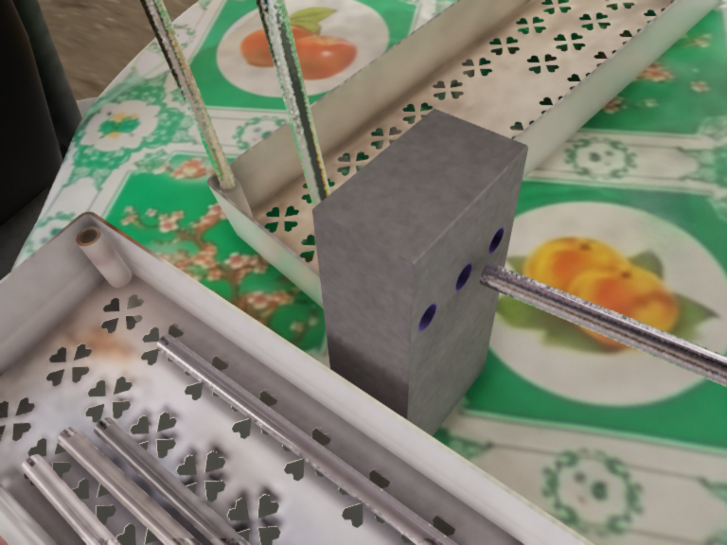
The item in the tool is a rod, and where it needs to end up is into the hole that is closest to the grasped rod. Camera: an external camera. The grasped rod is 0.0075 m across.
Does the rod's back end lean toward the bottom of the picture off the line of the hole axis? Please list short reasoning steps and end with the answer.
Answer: Leading end at [485, 273]
50 mm back along its center line: [648, 339]
If it were straight, that would be at [641, 352]
The difference has a component of 14.5 px toward the top of the picture
At about 3.62 px/mm, that's 14.5 / 3.62 = 4.0 mm
Its back end leans asin(4.0 / 50) = 5° that way, so its leading end points toward the bottom of the picture
=> No
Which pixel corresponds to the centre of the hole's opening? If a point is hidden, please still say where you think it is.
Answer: [463, 276]
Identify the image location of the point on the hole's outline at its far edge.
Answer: [467, 278]
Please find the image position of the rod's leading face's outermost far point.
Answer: [488, 274]
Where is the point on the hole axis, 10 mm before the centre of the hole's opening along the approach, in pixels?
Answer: [491, 291]
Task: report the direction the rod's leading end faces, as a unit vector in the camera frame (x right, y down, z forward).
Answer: [-0.82, -0.37, 0.44]
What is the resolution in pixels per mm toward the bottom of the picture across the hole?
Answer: 3.2
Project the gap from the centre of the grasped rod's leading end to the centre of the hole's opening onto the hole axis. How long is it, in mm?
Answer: 4.8 mm
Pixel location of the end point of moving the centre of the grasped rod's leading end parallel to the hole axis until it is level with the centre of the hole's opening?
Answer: [472, 266]
